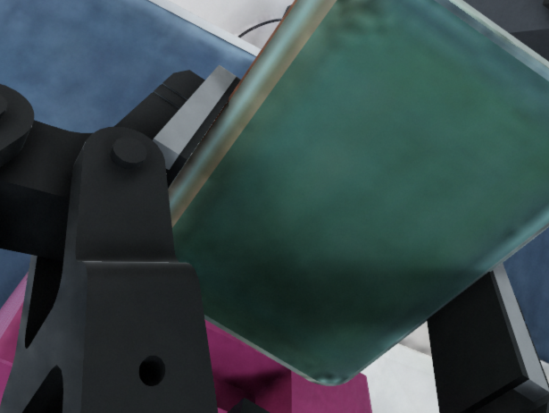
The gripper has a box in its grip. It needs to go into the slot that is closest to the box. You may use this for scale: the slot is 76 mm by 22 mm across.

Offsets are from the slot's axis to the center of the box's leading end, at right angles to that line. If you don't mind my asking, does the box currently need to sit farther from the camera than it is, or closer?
farther
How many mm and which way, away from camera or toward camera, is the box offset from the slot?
3 mm toward the camera.
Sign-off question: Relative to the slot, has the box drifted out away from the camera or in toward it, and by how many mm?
In toward the camera, 3 mm
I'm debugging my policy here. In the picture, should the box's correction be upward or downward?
Downward
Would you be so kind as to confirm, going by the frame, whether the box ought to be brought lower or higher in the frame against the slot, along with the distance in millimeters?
Lower, 7 mm
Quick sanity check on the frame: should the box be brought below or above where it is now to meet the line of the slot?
Below
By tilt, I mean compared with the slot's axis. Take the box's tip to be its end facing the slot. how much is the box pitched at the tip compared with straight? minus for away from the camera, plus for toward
-7°
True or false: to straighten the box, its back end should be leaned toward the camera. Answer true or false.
false
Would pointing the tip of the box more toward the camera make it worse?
No
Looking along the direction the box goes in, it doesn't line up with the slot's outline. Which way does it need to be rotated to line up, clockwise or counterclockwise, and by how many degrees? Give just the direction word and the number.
counterclockwise 9
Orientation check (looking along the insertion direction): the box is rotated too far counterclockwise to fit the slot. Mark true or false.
False
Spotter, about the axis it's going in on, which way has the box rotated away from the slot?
Clockwise
